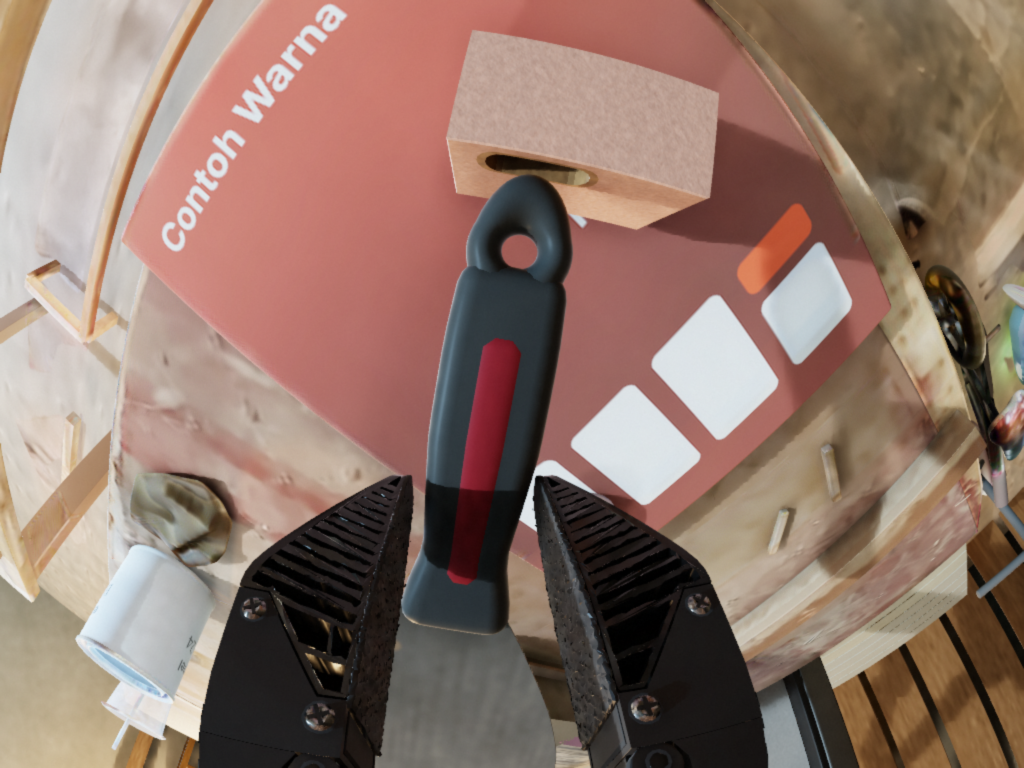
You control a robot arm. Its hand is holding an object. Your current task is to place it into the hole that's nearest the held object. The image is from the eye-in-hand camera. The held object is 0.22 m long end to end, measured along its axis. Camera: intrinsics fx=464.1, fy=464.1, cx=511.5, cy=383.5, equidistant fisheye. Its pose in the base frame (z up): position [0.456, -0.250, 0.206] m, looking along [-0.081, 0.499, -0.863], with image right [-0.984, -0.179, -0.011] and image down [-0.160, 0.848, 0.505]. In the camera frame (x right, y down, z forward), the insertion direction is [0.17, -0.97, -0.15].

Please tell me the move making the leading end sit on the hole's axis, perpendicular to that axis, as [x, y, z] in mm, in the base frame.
[-0.7, 0.6, -1.7]

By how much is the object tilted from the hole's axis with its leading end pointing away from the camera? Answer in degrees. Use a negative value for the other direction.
2

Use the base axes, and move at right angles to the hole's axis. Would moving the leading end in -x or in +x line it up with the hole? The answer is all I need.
-x

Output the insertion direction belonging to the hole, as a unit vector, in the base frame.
[0.00, -0.93, -0.36]

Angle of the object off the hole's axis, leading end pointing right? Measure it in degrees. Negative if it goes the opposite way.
0

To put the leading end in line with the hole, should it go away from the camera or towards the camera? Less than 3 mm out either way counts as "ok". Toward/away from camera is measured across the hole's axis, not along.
ok

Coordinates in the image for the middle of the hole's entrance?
(537, 170)

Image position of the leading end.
(533, 175)

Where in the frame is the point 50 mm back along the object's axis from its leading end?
(499, 365)

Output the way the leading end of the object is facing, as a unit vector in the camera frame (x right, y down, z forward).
[0.18, -0.98, -0.11]

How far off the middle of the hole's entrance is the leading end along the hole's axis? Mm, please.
2.3 mm

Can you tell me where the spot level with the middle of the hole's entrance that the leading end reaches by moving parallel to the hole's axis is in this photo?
(535, 167)
